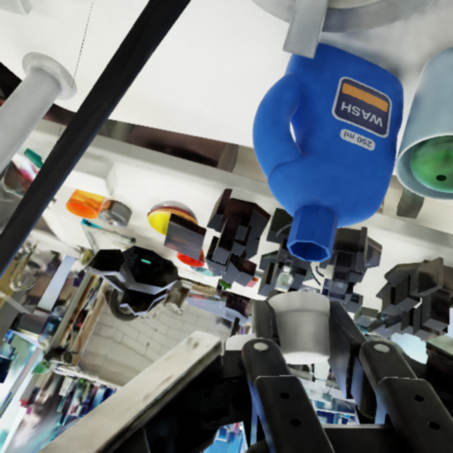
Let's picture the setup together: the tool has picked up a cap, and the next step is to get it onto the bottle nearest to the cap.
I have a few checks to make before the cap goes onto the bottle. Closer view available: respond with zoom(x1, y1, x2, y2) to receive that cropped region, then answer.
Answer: zoom(200, 210, 370, 380)
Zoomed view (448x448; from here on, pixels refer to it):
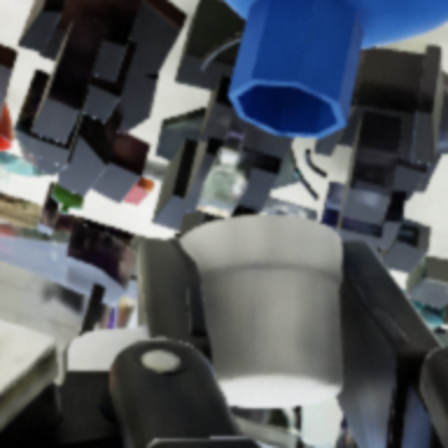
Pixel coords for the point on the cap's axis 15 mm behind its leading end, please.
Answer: (265, 339)
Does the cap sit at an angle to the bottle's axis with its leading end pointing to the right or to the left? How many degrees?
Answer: 15° left
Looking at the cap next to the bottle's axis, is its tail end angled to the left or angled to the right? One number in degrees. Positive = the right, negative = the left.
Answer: 15
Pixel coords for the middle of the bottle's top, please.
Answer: (286, 110)
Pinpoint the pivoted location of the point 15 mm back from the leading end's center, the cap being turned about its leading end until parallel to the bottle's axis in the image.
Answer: (238, 335)
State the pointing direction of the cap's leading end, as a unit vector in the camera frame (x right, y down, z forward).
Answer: [0.03, -0.85, 0.52]
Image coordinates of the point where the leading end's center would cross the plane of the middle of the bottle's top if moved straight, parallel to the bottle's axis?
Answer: (287, 110)
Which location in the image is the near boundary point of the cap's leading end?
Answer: (264, 213)
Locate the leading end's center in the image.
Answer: (258, 244)
